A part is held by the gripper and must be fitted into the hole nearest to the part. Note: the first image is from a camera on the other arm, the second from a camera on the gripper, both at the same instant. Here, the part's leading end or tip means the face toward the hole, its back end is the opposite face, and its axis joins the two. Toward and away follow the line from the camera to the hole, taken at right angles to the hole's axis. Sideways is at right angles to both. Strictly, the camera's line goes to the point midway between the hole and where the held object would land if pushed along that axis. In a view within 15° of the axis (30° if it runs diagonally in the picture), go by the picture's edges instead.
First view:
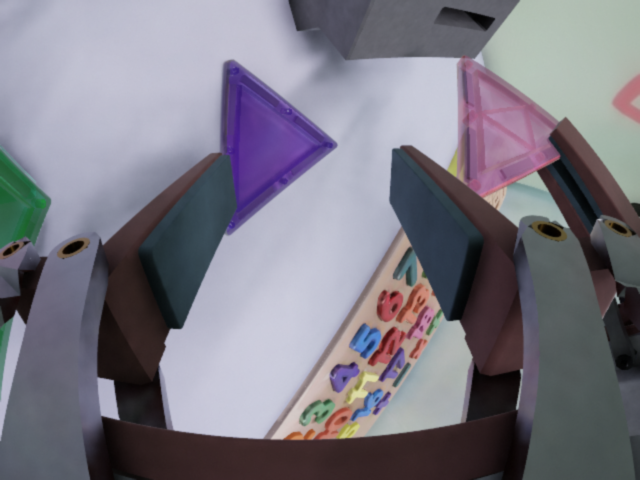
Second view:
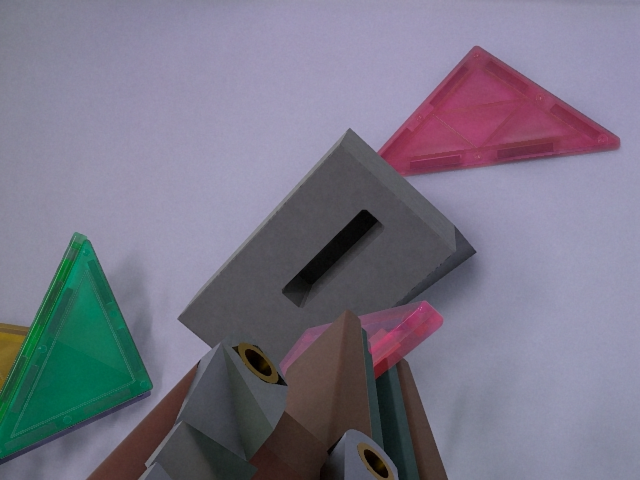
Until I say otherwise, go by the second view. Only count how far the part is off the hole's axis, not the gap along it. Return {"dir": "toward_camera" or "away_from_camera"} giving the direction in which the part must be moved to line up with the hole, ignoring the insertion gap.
{"dir": "toward_camera"}
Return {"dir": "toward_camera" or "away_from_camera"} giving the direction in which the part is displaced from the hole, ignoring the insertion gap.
{"dir": "away_from_camera"}
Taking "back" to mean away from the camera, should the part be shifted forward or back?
forward
